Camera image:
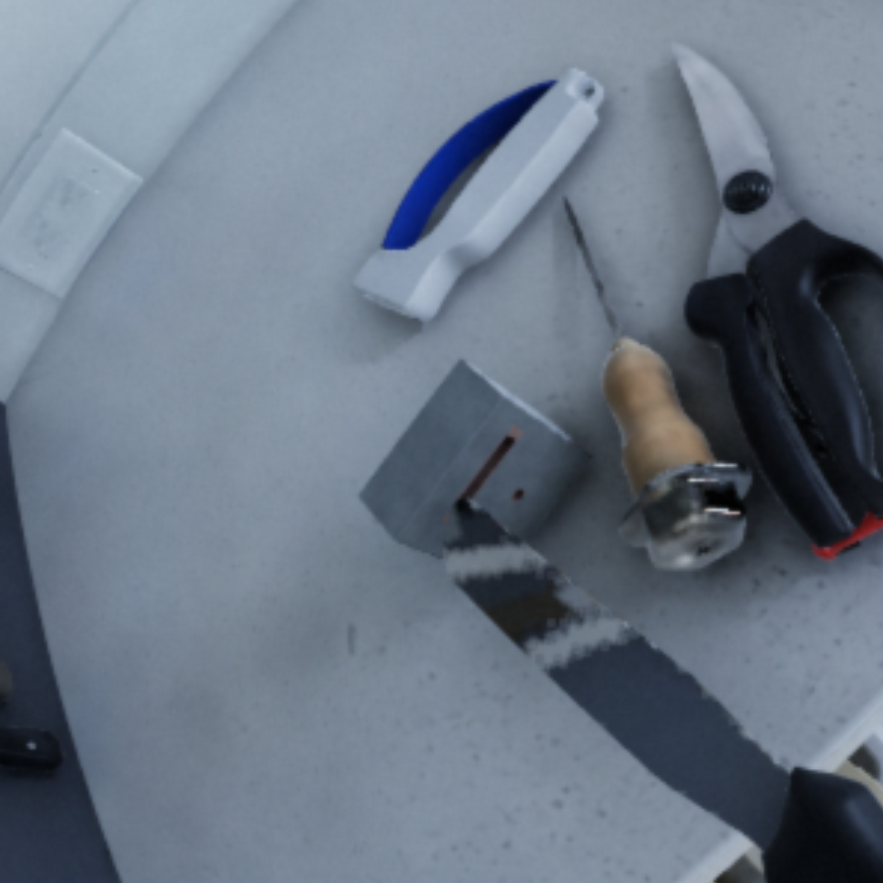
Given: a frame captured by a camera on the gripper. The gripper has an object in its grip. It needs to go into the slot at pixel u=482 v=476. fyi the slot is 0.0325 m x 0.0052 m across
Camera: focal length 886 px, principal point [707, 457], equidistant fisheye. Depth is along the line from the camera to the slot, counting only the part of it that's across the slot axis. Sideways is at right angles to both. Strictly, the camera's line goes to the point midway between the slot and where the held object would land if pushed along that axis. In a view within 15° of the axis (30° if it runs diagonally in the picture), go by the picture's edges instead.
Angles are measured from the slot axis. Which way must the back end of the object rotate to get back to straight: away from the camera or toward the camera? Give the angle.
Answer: Away from the camera, 13°

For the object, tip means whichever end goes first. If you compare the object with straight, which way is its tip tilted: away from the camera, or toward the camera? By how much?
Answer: Away from the camera, 13 degrees

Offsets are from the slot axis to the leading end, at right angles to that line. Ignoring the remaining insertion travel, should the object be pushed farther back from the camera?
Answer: Yes.

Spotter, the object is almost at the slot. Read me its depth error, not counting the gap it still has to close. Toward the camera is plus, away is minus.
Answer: +3.8 mm

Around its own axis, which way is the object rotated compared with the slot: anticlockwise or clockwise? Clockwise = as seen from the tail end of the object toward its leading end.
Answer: Anticlockwise

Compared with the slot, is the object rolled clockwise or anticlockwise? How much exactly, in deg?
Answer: 25 degrees anticlockwise

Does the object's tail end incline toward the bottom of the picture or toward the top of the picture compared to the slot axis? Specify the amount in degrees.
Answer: 3 degrees up
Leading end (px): [446, 527]
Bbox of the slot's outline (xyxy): [448, 434, 516, 516]
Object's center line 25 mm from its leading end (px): [484, 562]
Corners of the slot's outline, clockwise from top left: [507, 434], [516, 439], [457, 516], [448, 512]
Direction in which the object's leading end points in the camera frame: [-0.67, -0.36, 0.65]
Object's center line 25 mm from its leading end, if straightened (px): [490, 574]
